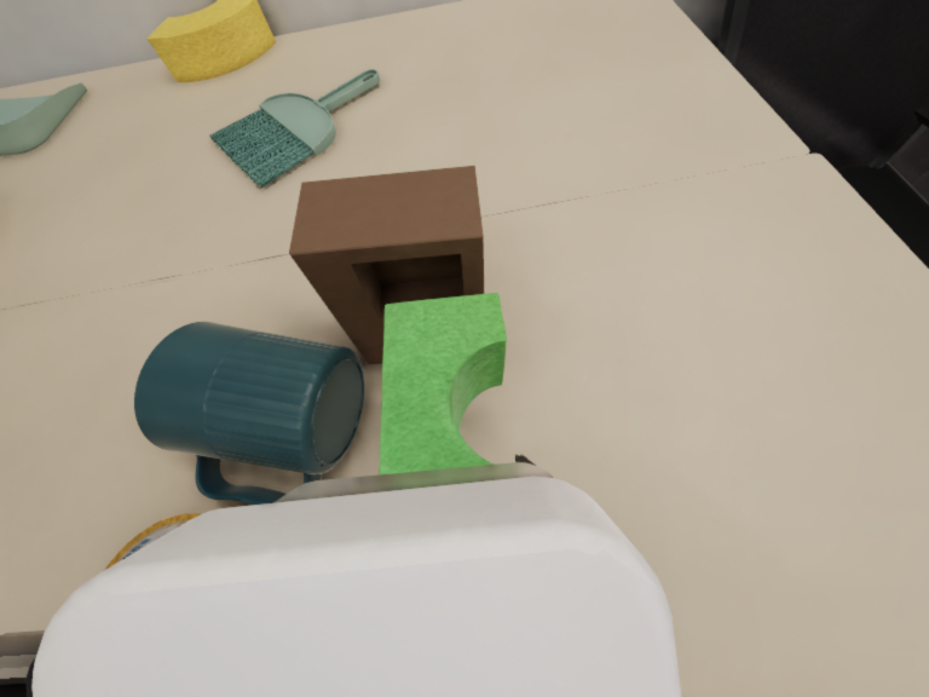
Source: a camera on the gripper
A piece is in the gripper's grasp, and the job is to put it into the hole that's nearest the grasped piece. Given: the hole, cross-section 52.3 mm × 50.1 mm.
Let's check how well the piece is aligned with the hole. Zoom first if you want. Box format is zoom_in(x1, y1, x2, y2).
zoom_in(260, 200, 570, 510)
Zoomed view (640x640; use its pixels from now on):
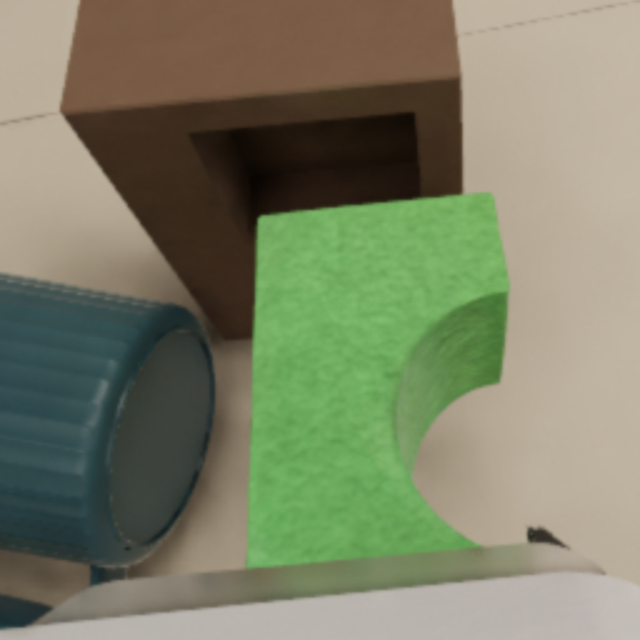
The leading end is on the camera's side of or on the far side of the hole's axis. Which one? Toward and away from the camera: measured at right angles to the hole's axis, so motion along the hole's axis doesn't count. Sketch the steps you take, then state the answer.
Leading end at (386, 262), hole at (319, 186)
Gap along the axis ≈ 25.2 mm
Pushed straight in, it lands at (382, 176)
Its miss has a component of 9.4 px towards the camera
Scale that way ≈ 2.34 px/mm
Offset = 9.4 / 2.34 = 4.0 mm
Answer: camera's side
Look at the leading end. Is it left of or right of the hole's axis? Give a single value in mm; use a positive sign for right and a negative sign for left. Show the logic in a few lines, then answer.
Leading end at (386, 262), hole at (319, 186)
Gap along the axis ≈ 25.2 mm
Pushed straight in, it lands at (382, 176)
Its miss has a component of 62.8 px right
Scale that way ≈ 3.93 px/mm
Offset = 62.8 / 3.93 = 16.0 mm
Answer: 16.0
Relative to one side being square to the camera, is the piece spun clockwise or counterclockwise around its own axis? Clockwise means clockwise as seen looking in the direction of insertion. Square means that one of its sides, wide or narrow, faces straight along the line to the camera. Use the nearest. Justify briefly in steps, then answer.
Across its leading end, its midline runs from (282, 272) to (491, 252)
Square to the camera, that would run from (281, 268) to (491, 256)
So it's rolled about 4° counterclockwise
Answer: counterclockwise
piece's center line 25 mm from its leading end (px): (392, 356)
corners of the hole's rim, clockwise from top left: (186, 132), (414, 111), (426, 229), (244, 245)
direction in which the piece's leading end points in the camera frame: [-0.07, -0.88, 0.48]
